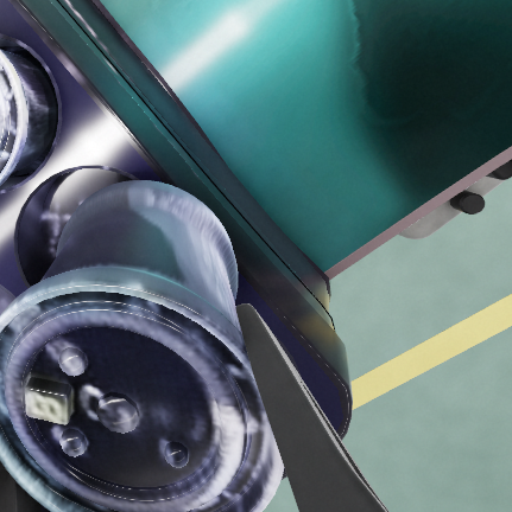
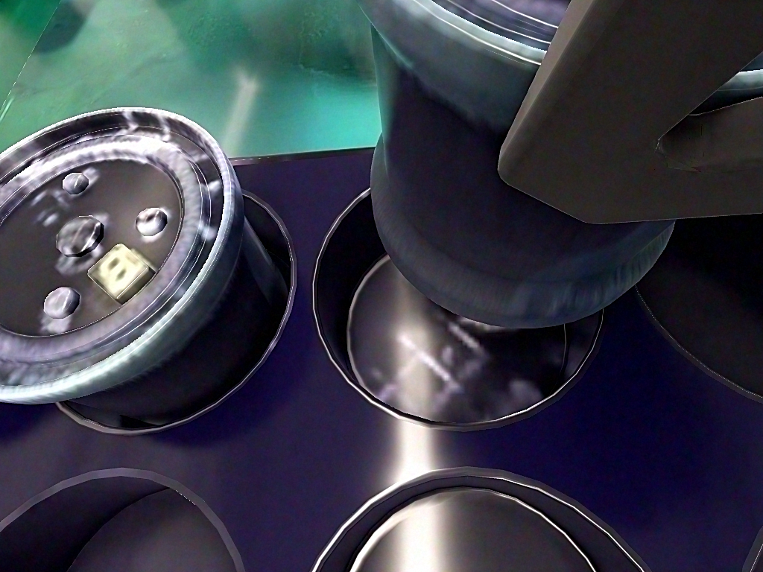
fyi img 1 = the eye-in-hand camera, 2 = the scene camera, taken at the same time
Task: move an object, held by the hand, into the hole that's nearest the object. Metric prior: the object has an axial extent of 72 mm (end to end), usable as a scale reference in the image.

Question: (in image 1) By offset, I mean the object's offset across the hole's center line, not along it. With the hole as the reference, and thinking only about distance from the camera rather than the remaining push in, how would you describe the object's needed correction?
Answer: Further from the camera
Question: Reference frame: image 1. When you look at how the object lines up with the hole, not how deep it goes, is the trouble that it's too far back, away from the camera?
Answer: No
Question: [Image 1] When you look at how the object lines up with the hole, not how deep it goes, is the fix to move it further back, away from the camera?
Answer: Yes
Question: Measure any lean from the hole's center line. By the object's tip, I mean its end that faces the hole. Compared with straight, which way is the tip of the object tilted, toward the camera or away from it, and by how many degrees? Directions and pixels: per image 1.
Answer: Toward the camera, 6°
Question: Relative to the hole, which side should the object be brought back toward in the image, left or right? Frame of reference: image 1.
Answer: Left
